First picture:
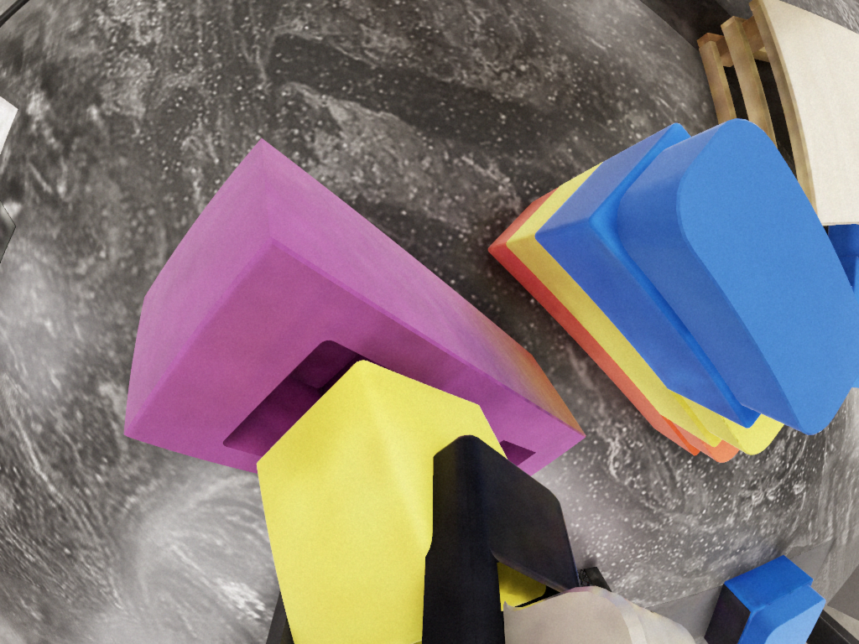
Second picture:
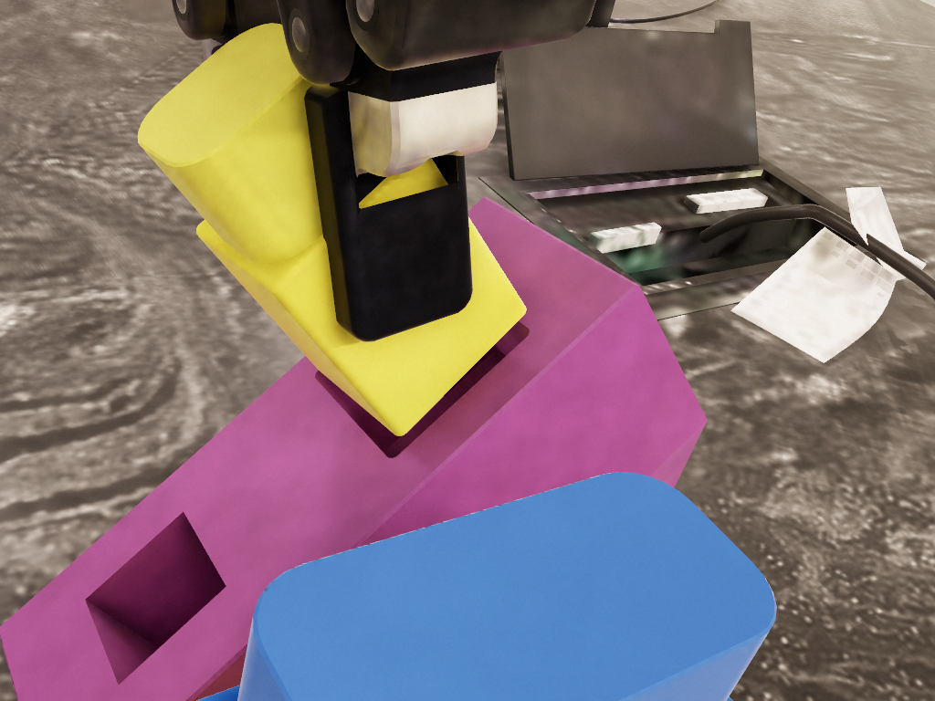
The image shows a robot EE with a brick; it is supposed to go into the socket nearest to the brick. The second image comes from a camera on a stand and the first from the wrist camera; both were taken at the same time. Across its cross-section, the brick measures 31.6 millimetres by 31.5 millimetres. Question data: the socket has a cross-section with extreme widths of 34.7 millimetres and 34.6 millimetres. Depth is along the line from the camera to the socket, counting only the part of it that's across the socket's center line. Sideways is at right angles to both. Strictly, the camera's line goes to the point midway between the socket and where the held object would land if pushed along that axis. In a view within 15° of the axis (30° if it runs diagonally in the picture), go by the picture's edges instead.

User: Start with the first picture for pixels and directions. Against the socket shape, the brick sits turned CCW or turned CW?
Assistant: CCW
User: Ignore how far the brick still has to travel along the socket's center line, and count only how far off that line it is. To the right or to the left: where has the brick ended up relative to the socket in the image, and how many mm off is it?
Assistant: To the right, 5.7 mm
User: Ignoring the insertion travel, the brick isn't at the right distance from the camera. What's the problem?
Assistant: It's too close to the camera.
